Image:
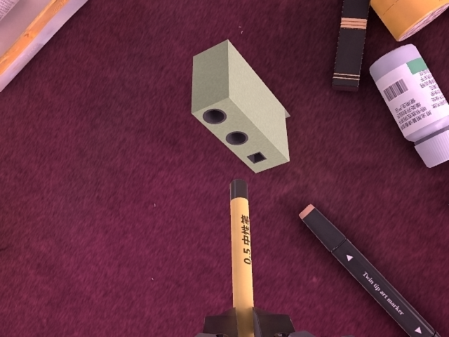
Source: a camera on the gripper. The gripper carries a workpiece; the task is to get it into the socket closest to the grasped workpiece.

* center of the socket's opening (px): (236, 138)
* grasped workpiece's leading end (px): (238, 182)
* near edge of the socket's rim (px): (236, 132)
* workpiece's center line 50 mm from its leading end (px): (242, 271)
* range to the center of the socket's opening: 28.6 cm
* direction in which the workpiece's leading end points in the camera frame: [-0.02, -0.81, 0.58]
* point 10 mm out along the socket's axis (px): (237, 152)
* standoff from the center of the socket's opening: 32.8 mm
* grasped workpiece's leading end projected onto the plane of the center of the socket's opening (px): (237, 133)
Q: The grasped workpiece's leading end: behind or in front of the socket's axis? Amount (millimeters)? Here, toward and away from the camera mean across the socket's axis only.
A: in front, 4.1 mm
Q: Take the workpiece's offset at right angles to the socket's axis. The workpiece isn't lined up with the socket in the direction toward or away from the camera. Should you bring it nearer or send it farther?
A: Farther
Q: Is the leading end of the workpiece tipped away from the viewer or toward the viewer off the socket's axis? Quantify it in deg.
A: away, 1.5°
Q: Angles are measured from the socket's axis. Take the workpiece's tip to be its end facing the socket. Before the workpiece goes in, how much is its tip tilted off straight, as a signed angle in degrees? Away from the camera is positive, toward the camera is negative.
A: +1.5°
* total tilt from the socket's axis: 1.6°
